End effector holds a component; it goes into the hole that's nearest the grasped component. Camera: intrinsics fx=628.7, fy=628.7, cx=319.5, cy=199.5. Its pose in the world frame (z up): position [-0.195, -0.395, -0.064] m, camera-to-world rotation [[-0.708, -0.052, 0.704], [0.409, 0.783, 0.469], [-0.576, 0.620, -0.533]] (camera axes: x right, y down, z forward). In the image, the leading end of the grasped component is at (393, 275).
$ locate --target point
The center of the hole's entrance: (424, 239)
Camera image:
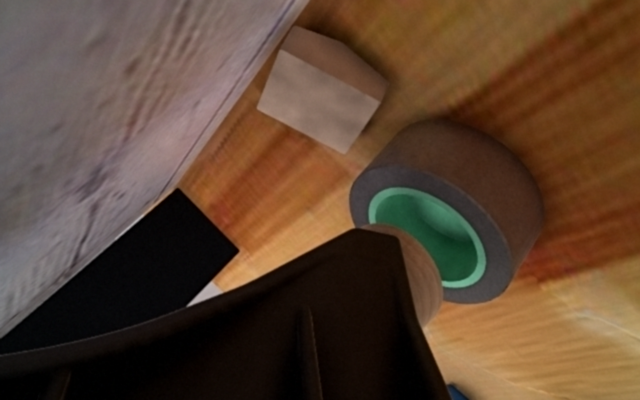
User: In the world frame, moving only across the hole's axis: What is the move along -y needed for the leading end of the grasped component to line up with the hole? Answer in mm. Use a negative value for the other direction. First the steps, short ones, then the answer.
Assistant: Move right ≈ 0.9 mm, along [-0.71, 0.71, 0.00]
Move farther from the camera ≈ 3.4 mm, along [0.71, 0.71, 0.00]
y: 0.9 × 0.71 + 3.4 × 0.71 = 3.1 mm
Final answer: -3.1
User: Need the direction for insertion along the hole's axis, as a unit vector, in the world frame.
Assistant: [0.00, 0.00, -1.00]
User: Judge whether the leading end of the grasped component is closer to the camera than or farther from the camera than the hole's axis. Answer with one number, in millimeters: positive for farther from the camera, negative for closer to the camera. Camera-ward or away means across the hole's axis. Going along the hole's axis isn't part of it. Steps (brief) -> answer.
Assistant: Leading end at (393, 275), hole at (424, 239)
Gap along the axis ≈ 17.8 mm
Pushed straight in, it lands at (425, 231)
Its miss has a component of 7.1 px closer to the camera
Scale that way ≈ 2.08 px/mm
Offset = 7.1 / 2.08 = 3.4 mm
Final answer: -3.4
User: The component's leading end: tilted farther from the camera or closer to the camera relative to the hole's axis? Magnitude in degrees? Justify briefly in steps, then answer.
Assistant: If it were straight, the component would be seen about 59° from end-on
It's seen about 47° from end-on
Its rear end leans 59 - 47 = 12° closer to the camera, so its leading end points farther from the camera
Final answer: 12 degrees farther
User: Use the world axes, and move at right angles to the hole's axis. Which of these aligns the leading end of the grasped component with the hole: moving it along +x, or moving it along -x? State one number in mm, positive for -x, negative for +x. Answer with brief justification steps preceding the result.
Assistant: Move right ≈ 0.9 mm, along [-0.71, 0.71, 0.00]
Move farther from the camera ≈ 3.4 mm, along [0.71, 0.71, 0.00]
x: 0.9 × -0.71 + 3.4 × 0.71 = 1.8 mm
Final answer: -1.8
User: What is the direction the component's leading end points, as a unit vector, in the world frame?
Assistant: [0.02, 0.28, -0.96]
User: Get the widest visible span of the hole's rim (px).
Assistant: 117
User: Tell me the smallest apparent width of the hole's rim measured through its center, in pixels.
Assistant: 67
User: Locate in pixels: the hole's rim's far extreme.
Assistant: (405, 264)
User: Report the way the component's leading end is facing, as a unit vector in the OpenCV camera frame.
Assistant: [0.65, -0.38, 0.66]
